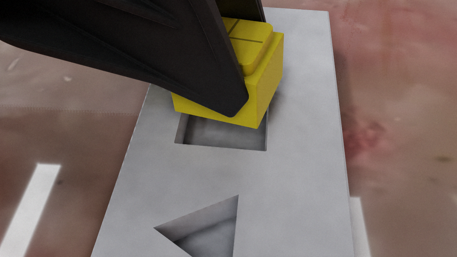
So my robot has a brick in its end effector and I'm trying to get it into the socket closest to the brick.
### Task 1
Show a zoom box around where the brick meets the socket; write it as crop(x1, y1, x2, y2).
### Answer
crop(140, 20, 310, 190)
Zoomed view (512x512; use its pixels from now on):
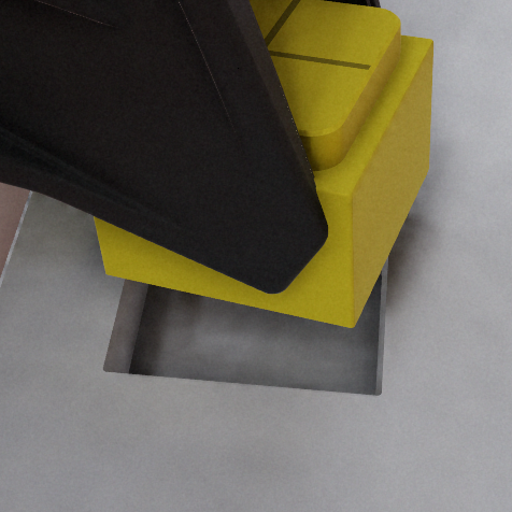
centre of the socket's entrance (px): (256, 280)
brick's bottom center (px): (273, 219)
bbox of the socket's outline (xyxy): [102, 182, 391, 395]
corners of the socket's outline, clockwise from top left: (148, 182), (391, 201), (381, 395), (102, 371)
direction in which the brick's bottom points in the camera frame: [0.07, 0.72, 0.69]
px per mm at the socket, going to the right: 7.8
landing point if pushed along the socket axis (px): (272, 255)
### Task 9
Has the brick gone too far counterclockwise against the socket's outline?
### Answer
No
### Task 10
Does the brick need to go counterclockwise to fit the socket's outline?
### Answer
Yes
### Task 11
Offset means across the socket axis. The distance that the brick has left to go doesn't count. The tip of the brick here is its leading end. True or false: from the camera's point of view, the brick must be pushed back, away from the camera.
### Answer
False
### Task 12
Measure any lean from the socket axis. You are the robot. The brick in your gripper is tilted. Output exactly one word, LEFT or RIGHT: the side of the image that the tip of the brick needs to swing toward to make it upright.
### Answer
LEFT
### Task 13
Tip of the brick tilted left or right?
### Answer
Right
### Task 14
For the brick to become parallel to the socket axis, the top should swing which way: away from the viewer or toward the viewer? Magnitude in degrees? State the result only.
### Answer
toward, 6°
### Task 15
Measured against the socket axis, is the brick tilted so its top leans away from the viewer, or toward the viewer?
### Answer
away
